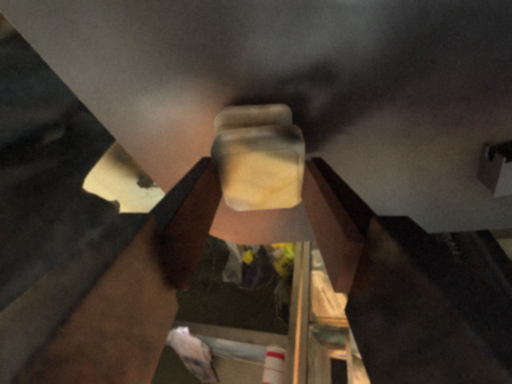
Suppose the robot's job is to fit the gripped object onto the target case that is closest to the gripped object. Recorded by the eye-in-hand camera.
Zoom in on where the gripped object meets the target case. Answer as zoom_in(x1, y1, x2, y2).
zoom_in(170, 80, 320, 230)
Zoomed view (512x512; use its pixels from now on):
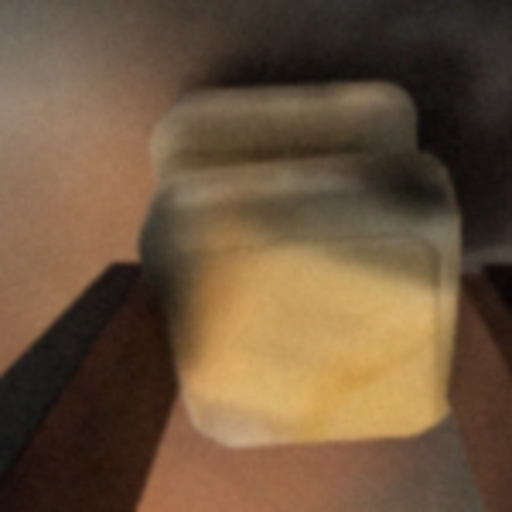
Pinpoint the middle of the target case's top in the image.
(280, 251)
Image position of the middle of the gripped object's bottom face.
(309, 284)
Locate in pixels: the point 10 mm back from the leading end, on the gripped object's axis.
(308, 335)
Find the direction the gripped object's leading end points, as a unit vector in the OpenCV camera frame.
[0.02, -0.68, 0.73]
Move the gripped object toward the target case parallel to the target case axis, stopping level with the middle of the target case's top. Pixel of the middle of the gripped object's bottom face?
(319, 250)
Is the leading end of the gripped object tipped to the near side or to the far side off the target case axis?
Far side
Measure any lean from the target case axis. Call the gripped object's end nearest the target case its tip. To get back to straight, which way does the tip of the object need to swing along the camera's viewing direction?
Toward the camera
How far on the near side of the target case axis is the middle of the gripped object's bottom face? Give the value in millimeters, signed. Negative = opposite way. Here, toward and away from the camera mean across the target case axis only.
2.1
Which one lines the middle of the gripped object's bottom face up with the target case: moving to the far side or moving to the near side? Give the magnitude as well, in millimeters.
2.1 mm to the far side
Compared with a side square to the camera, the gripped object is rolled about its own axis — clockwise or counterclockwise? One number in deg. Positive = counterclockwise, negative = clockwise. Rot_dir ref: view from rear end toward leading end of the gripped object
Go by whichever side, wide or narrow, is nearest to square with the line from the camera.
7
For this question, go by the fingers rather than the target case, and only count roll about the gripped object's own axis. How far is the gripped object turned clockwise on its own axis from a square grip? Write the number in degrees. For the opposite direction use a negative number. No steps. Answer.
-7
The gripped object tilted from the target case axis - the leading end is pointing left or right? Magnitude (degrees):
9° left
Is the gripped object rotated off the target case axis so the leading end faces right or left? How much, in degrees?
9° left
